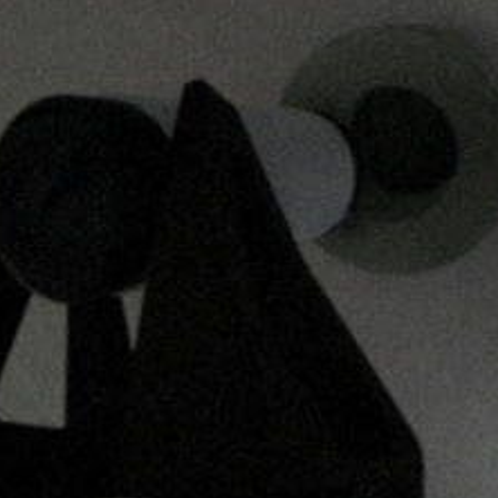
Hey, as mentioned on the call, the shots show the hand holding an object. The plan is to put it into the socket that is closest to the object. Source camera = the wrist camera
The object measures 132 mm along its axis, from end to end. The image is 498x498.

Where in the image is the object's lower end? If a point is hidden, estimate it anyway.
(303, 174)

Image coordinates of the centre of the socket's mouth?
(389, 155)

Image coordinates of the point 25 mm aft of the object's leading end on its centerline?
(274, 178)

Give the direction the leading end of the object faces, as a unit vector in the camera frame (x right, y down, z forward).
[0.53, -0.04, 0.85]

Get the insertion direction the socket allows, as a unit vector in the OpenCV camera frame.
[0.50, -0.22, 0.84]

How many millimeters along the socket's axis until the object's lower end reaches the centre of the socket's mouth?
Hard to tell from this far: roughly 0 to 23 mm. A closer look would help.

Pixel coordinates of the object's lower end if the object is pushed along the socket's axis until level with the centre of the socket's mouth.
(307, 171)

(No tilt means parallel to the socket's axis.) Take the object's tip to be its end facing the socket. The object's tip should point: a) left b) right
a

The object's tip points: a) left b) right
b

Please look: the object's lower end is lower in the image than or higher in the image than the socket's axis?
Lower

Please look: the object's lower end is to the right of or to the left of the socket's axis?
Left

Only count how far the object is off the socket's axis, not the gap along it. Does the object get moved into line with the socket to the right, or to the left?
right

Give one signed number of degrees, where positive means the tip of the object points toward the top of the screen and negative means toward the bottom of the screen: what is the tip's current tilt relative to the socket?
-9.8

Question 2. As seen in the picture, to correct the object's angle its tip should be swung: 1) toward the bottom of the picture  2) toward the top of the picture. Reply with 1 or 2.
2
